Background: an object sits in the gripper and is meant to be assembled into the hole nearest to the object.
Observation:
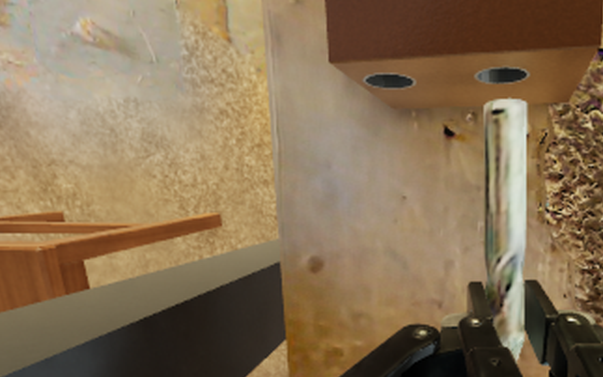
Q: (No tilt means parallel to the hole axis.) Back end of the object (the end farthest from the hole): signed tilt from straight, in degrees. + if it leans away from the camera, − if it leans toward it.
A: -4°

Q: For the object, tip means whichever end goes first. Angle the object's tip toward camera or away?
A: toward

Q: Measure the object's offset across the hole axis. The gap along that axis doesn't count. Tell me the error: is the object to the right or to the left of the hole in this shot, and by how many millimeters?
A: To the right, 1.7 millimeters
